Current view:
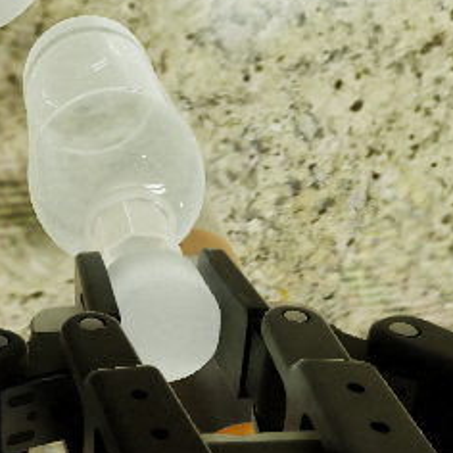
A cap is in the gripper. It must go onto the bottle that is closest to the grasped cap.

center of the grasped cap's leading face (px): (149, 297)
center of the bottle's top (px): (140, 265)
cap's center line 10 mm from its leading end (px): (157, 315)
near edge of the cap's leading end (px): (134, 249)
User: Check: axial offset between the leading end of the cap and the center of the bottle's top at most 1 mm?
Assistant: no
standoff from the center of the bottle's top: 12 mm
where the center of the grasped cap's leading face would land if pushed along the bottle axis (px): (141, 270)
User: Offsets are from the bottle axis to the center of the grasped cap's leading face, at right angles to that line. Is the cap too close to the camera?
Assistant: No.
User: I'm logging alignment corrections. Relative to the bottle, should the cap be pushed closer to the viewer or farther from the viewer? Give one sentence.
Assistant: It should be pushed closer to the viewer.
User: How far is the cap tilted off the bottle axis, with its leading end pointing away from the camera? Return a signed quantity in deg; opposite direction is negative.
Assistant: 12
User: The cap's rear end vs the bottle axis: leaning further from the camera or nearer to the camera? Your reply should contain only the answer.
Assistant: nearer
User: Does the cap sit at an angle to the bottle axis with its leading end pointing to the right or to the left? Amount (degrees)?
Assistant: left, 4°
